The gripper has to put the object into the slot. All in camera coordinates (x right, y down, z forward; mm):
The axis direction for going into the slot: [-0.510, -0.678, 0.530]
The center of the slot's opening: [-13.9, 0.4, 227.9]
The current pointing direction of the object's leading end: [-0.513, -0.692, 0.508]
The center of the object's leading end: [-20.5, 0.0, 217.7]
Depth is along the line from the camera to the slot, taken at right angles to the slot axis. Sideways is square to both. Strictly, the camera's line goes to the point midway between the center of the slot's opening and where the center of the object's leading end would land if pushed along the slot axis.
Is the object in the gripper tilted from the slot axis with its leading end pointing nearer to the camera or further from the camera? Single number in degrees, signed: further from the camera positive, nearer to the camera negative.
-1

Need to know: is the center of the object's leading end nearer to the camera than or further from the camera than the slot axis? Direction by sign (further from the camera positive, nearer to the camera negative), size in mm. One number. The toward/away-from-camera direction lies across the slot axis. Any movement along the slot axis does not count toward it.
-10.6

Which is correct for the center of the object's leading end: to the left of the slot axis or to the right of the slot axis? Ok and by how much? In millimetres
left, 5.9 mm
